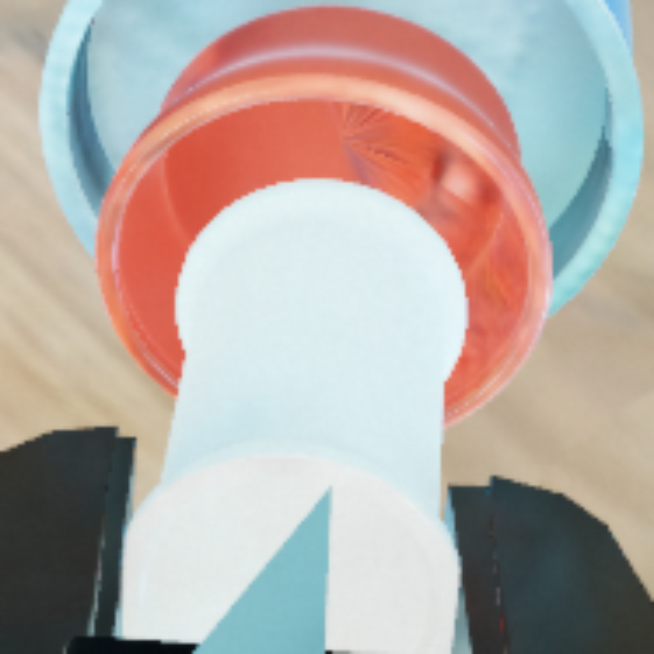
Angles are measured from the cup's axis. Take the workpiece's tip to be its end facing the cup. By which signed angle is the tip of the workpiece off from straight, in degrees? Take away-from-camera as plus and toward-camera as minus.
+7°
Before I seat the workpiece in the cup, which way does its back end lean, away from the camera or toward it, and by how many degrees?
Toward the camera, by 7 degrees.
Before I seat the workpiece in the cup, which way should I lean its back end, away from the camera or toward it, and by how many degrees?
Away from the camera, by 7 degrees.
